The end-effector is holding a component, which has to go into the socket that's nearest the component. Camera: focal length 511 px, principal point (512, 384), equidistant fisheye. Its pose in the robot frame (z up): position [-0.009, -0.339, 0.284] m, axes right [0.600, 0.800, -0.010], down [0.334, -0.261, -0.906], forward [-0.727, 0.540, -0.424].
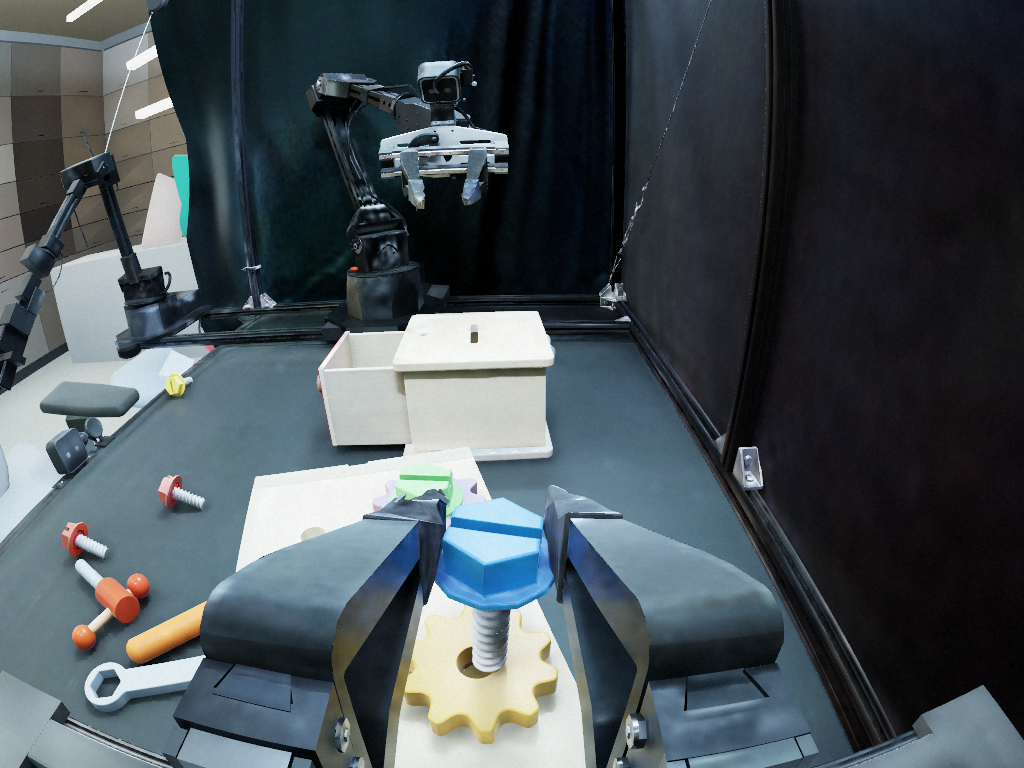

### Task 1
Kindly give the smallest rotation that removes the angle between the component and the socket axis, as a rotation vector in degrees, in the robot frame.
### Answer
[3, -1, 0]
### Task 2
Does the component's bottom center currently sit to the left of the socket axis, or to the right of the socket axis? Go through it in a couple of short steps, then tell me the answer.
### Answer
Bottom at (489, 660), socket at (477, 661)
Gap along the axis ≈ 0.9 mm
Pushed straight in, it lands at (489, 661)
Its miss has a component of 12.6 px to the right
Scale that way ≈ 3.03 px/mm
Offset = 12.6 / 3.03 = 4.2 mm
Final answer: right
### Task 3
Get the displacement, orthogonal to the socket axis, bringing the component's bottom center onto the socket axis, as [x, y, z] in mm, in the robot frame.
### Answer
[-2.3, -3.4, 0.0]
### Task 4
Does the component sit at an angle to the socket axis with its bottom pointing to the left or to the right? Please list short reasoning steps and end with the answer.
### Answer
Bottom at (489, 660)
50 mm back along its center line: (493, 552)
If it were straight, that would be at (482, 555)
The difference has a component of 11.5 px to the right
At about 3.77 px/mm, that's 11.5 / 3.77 = 3.1 mm
Its tail end leans asin(3.1 / 50) = 4° that way, so its bottom points to the left
Final answer: left
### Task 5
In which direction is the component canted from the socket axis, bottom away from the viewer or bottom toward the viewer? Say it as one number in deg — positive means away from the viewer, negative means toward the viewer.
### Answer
-1
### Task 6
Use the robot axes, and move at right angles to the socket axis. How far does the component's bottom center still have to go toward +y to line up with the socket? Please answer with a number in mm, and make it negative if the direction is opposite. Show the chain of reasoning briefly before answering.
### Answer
Move to the right ≈ -4.1 mm, along [0.51, 0.86, 0.00]
Move away from the viewer ≈ 0.2 mm, along [-0.86, 0.51, 0.00]
y: -4.1 × 0.86 + 0.2 × 0.51 = -3.4 mm
Final answer: -3.4
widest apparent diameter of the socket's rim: 41 px
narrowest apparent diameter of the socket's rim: 32 px
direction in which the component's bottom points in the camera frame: [-0.05, 0.91, 0.40]
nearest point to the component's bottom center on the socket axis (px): (476, 660)
